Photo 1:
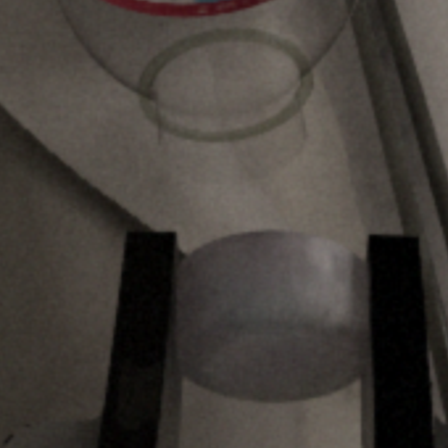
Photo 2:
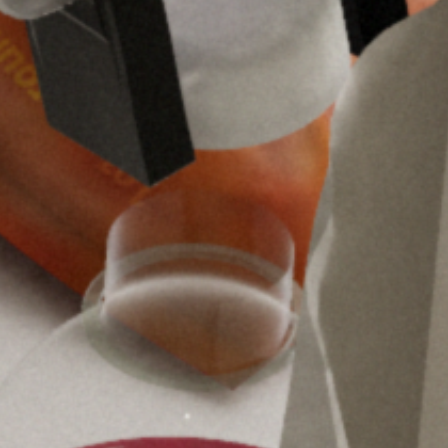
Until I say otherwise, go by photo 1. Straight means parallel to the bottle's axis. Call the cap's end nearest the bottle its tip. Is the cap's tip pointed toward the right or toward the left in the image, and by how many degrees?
Toward the right, 8°

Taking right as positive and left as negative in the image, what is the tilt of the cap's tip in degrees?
8°

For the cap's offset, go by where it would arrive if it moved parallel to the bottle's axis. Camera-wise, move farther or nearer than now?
Nearer

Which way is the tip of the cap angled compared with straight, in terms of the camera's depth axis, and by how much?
Away from the camera, 6°

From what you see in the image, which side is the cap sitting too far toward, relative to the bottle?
The right

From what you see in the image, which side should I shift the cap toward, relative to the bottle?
The left

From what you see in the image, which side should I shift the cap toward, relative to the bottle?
The left
